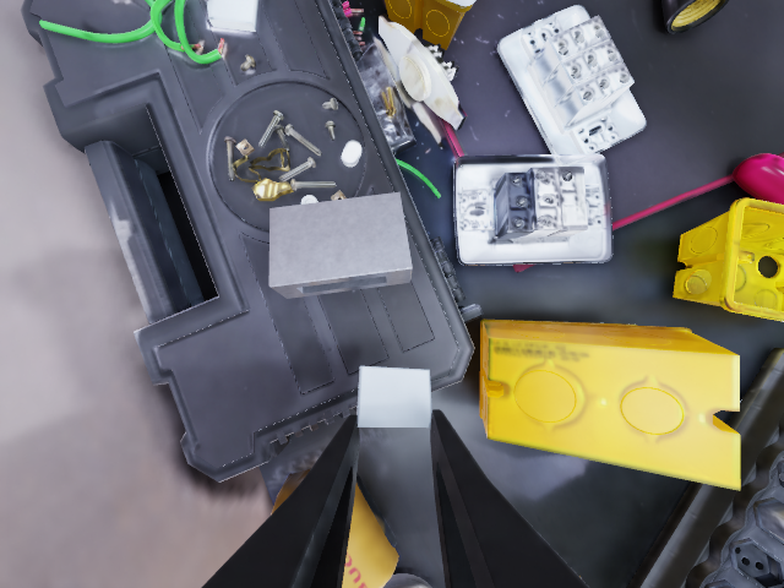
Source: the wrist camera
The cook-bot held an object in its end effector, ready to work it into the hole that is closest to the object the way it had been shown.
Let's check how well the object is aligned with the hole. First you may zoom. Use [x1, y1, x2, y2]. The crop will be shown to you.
[240, 250, 510, 520]
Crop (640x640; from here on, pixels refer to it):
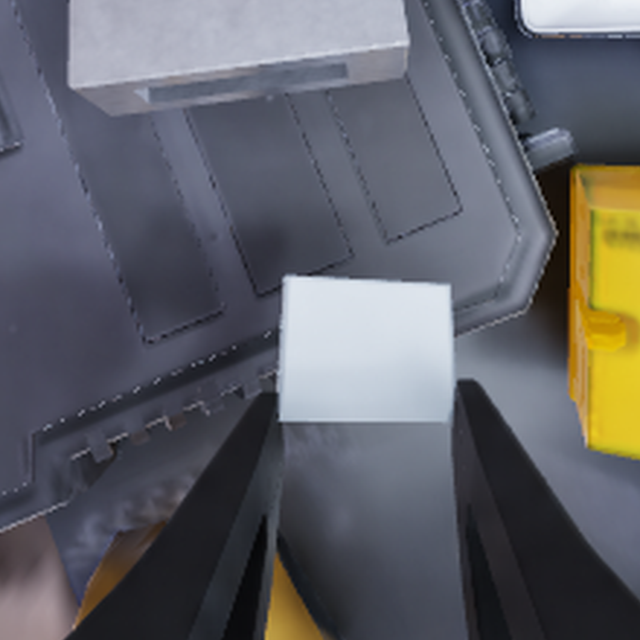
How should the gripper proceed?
Swing the object's tail end 8° right and 8° to the far side, pivoting on its leading end. Roll it 16° counterclockwise, as seen from its tail end. Shift the object 16 mm left and 15 mm to the near side. Then guide it straight in.
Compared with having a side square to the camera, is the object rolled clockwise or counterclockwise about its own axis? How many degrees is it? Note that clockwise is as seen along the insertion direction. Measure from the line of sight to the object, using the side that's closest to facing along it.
clockwise, 15°
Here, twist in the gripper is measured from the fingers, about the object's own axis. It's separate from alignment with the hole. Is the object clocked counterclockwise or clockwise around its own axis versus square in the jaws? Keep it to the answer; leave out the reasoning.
clockwise
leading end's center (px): x=368, y=281
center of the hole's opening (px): x=244, y=83
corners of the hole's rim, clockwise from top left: x=133, y=90, x=346, y=62, x=348, y=77, x=149, y=103
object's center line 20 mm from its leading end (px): x=368, y=418
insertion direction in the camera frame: [-0.13, -0.94, 0.30]
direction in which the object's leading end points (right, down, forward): [0.01, -0.90, 0.44]
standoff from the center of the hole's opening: 31 mm
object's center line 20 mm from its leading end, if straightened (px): x=386, y=415
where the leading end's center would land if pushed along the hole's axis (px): x=345, y=103
